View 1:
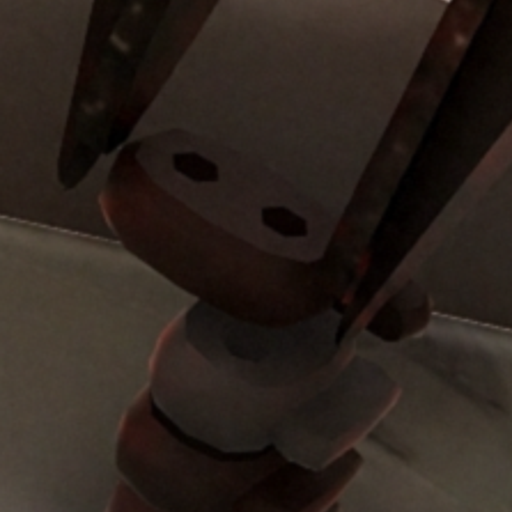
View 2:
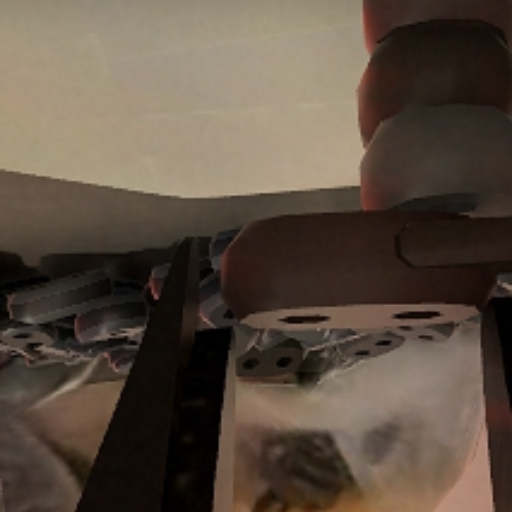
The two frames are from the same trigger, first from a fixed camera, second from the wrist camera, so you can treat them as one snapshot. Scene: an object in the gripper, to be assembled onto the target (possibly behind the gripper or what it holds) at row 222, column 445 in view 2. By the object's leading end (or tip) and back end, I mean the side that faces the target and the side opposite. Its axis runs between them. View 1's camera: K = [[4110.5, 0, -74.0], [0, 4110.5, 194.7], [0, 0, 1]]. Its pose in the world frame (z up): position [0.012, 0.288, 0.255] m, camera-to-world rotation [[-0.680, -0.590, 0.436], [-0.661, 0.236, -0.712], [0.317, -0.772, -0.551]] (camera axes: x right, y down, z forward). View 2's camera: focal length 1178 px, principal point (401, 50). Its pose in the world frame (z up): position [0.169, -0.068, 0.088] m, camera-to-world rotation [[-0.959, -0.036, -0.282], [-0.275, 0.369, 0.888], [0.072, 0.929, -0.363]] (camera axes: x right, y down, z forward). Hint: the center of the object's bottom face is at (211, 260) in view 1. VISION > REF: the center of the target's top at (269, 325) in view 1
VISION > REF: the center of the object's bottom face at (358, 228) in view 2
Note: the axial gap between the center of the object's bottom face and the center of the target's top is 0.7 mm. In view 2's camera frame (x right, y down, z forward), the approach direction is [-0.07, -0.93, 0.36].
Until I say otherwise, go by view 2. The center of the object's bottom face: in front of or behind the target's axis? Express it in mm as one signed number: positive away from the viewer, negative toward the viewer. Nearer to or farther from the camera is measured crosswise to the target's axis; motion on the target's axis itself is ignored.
-3.1
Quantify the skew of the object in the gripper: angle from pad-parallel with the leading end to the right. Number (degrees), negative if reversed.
-1
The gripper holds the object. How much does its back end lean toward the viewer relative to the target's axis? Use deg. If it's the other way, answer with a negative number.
0
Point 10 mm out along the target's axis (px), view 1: (312, 234)
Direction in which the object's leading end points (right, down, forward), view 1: [-0.30, 0.78, 0.55]
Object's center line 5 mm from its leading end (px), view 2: (360, 289)
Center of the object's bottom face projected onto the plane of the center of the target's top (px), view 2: (357, 220)
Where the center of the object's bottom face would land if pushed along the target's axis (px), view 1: (208, 266)
